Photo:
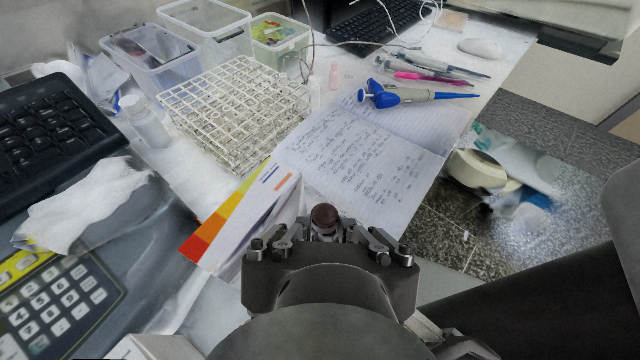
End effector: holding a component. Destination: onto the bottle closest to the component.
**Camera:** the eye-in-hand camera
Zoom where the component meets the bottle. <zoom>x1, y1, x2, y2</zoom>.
<zoom>260, 170, 360, 270</zoom>
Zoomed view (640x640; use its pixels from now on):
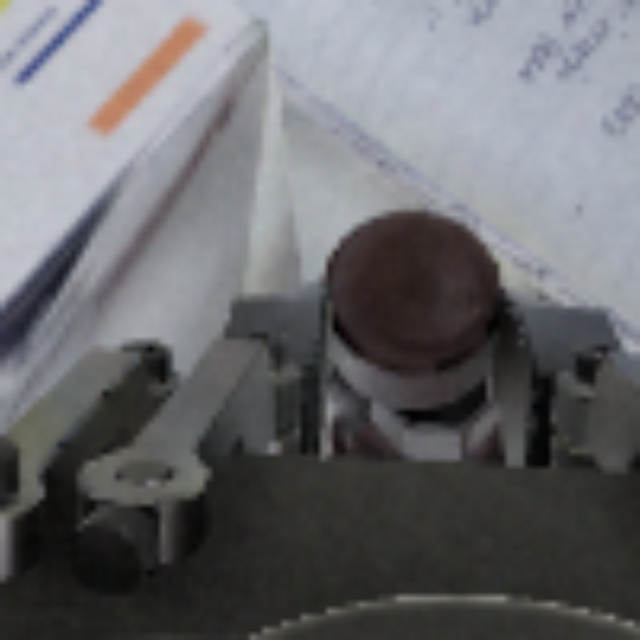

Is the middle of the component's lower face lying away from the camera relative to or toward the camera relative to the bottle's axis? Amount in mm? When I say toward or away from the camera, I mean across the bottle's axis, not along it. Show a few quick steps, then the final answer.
Lower end at [411, 328], bottle at [438, 371]
Gap along the axis ≈ 11.9 mm
Pushed straight on, it lands at [409, 359]
Its miss has a component of 8.5 px away from the camera
Scale that way ≈ 5.72 px/mm
Offset = 8.5 / 5.72 = 1.5 mm
Final answer: Away, 1.5 mm

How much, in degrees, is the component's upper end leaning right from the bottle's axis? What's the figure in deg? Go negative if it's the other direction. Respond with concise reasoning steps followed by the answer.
Lower end at [411, 328]
10 mm back along its center line: [414, 300]
If it were straight, that would be at [414, 300]
The difference has a component of 0.0 px right
At about 6.6 px/mm, that's 0.0 / 6.6 = 0.0 mm
Its upper end leans asin(0.0 / 10) = 0° that way
Final answer: 0

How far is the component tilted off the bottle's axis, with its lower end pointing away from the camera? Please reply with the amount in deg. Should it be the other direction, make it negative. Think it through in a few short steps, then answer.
If it were straight, the component would be seen about 25° from end-on
It's seen about 25° from end-on
Its upper end leans 25 - 25 = 0°
Final answer: 0

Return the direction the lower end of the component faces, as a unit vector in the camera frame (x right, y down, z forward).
[-0.02, 0.57, 0.82]

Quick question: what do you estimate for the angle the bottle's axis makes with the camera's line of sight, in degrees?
23°
